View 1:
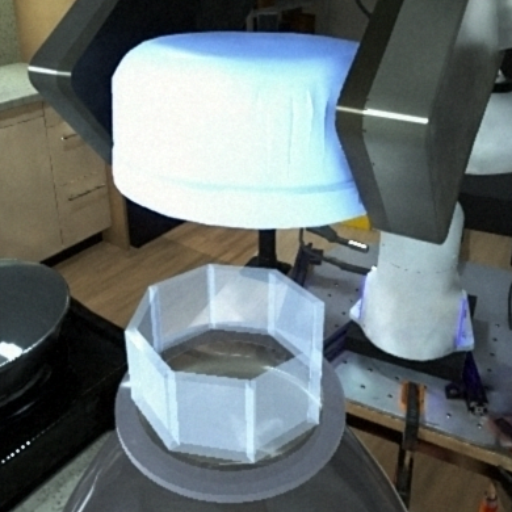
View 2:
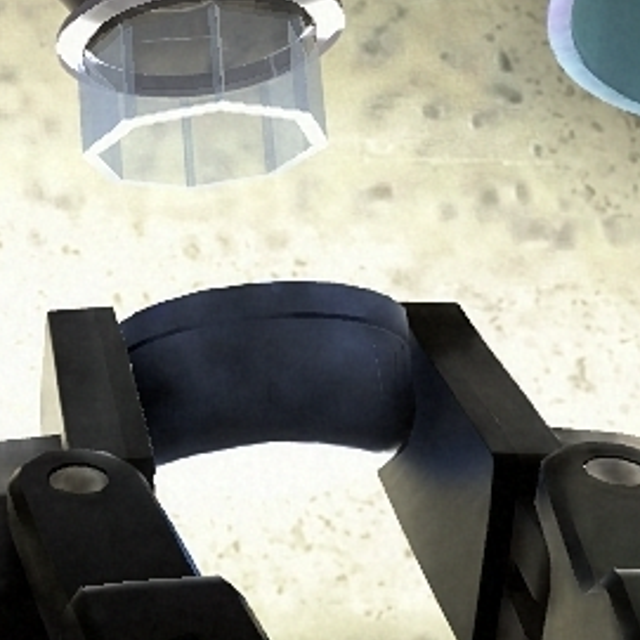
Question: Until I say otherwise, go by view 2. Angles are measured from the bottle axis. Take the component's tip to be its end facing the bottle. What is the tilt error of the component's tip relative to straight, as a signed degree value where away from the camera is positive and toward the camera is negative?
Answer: +4°
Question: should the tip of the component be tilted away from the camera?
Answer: no
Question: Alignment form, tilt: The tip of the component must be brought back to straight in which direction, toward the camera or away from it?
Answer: The tip must be brought back 4° toward the camera.
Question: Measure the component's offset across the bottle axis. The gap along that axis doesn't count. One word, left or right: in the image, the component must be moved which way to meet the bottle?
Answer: left
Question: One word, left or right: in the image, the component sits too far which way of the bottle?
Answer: right
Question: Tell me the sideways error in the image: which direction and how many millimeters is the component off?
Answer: Right, 3.6 mm
